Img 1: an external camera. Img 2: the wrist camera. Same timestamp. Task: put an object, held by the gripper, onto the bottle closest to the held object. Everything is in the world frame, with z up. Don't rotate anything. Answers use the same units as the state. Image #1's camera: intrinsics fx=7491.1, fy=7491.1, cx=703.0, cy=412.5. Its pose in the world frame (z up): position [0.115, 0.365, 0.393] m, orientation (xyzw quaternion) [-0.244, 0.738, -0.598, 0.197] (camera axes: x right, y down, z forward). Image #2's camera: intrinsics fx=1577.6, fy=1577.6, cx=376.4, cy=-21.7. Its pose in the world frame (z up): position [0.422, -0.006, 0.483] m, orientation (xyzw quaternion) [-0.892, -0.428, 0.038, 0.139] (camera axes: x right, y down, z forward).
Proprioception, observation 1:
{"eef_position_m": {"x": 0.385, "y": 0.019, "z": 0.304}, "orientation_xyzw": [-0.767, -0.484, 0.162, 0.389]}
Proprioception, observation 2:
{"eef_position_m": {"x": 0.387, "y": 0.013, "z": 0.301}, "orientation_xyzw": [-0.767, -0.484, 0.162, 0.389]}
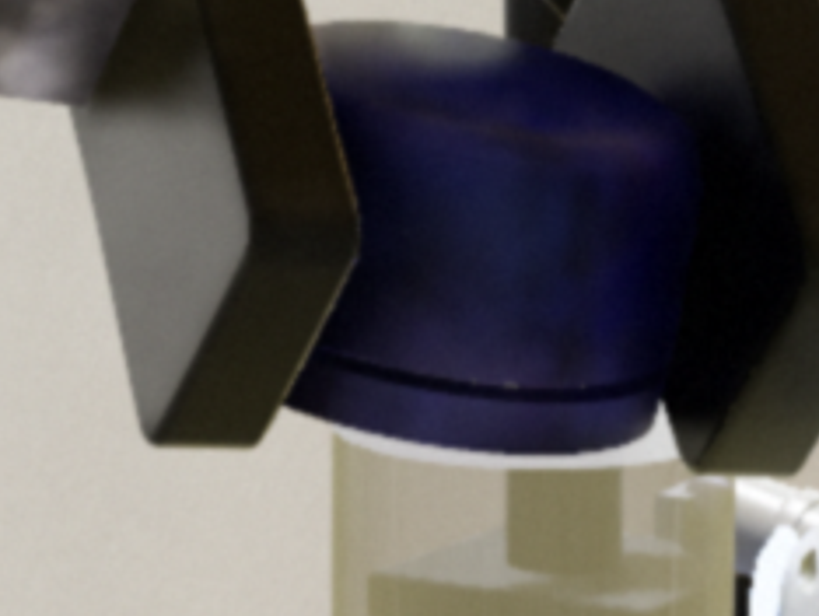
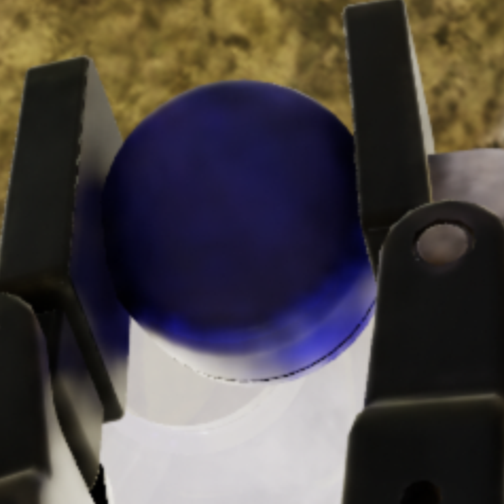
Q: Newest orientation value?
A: [-0.767, -0.484, 0.162, 0.389]
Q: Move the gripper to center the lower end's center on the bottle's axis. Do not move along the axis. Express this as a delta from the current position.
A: {"x": -0.001, "y": -0.011, "z": 0.000}
